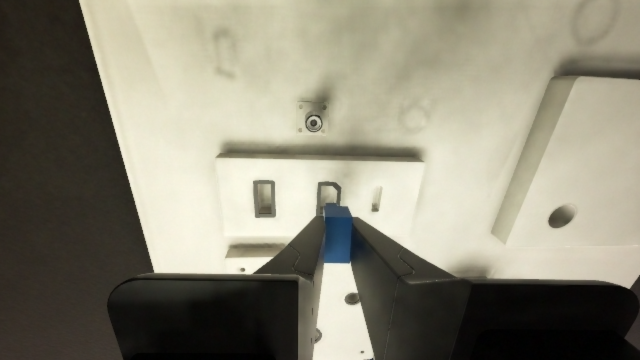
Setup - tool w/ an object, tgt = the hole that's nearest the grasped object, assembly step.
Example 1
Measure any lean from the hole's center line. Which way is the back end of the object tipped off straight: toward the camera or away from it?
The back end is tipped toward the camera.
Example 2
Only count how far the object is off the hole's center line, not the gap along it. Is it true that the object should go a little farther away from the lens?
No
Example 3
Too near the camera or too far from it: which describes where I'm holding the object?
Too far from it.
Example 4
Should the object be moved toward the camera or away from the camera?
toward the camera
